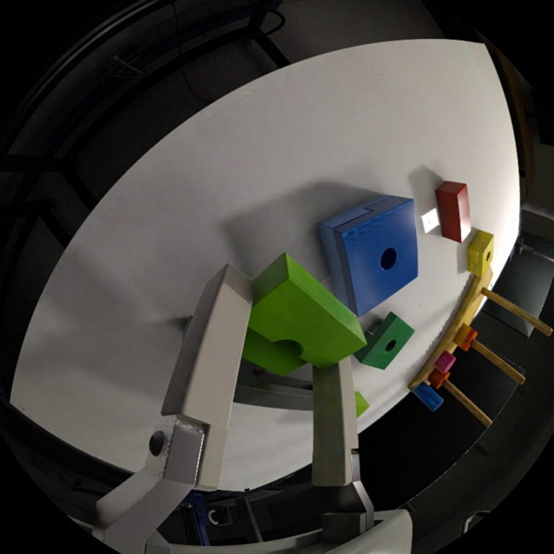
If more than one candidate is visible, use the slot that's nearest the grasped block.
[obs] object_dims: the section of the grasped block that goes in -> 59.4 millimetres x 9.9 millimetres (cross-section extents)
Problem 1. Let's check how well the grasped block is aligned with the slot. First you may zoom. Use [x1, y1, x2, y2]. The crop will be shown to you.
[90, 160, 410, 480]
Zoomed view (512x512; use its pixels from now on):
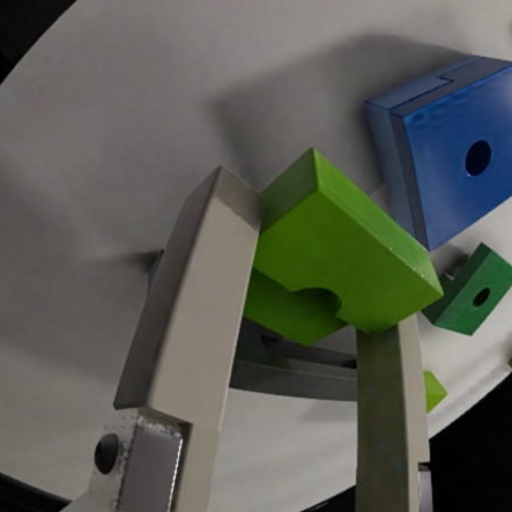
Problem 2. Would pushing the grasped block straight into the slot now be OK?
No. Swing the grasped block's rear end 18° left and 10° away from the camera, pivoting on its leading end. Roll it 6° counterclockwise, as seen from its rear end. Move the grasped block 34 mm right and 22 mm away from the camera. Then slide it straight in.
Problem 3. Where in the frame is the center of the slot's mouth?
(321, 355)
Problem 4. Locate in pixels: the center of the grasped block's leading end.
(250, 308)
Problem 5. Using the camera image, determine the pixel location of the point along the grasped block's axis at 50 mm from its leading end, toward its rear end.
(356, 236)
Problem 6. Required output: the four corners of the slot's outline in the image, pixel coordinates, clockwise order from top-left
(259, 334), (362, 355), (372, 371), (265, 353)
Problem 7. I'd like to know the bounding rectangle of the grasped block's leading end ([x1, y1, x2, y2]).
[180, 259, 307, 347]
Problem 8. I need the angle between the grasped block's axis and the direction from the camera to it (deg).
50°
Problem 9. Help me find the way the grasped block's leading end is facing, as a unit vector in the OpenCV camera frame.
[-0.70, 0.60, 0.38]
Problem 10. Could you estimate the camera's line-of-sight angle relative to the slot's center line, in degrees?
60°
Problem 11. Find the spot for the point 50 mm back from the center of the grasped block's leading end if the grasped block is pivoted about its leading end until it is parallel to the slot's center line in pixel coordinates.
(327, 198)
